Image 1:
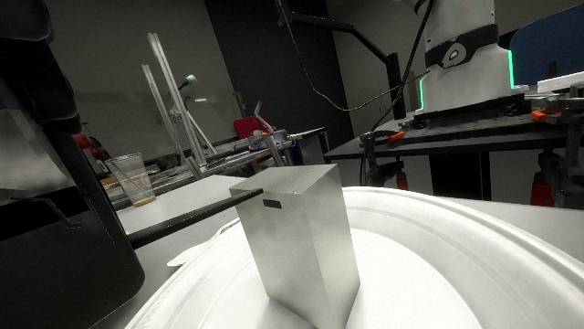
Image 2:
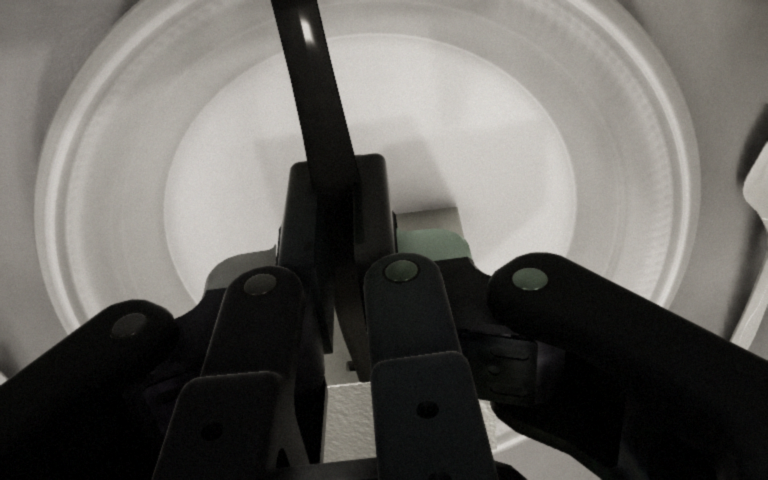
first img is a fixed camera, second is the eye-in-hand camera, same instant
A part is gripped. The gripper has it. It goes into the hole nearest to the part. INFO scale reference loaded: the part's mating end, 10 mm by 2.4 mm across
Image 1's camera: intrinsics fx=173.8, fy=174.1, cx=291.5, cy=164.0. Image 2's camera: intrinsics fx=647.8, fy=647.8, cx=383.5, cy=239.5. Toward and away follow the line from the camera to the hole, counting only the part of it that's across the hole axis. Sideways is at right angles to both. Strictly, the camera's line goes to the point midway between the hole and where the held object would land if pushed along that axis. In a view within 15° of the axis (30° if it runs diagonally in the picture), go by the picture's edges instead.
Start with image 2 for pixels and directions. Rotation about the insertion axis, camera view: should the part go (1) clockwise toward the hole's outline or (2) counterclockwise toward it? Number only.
1
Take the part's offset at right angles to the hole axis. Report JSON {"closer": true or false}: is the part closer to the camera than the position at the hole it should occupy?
{"closer": true}
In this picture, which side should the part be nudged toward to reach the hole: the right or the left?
It should be nudged toward the left.
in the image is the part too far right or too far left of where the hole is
too far right
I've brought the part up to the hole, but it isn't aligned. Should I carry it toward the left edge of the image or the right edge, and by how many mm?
The left edge, 1 mm
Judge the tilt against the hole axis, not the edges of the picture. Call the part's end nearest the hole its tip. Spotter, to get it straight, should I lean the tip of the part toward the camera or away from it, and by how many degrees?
Toward the camera, 8°
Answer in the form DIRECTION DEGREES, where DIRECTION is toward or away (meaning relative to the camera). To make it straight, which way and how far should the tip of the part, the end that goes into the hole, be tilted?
toward 8
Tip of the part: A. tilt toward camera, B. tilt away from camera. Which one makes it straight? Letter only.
A
